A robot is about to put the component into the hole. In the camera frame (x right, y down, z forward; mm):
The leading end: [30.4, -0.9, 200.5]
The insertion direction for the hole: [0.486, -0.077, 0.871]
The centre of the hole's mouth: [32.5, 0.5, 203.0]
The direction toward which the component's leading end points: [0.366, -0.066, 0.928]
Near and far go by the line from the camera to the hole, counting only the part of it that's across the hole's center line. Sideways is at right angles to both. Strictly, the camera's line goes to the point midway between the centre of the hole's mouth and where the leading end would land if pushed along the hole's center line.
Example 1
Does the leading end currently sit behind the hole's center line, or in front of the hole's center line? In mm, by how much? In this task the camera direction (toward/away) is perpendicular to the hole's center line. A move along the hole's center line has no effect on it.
0.3 mm behind
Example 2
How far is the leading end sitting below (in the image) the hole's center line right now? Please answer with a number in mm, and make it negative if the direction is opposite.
-1.8
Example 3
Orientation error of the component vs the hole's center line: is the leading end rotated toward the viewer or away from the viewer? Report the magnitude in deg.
7.6 deg away
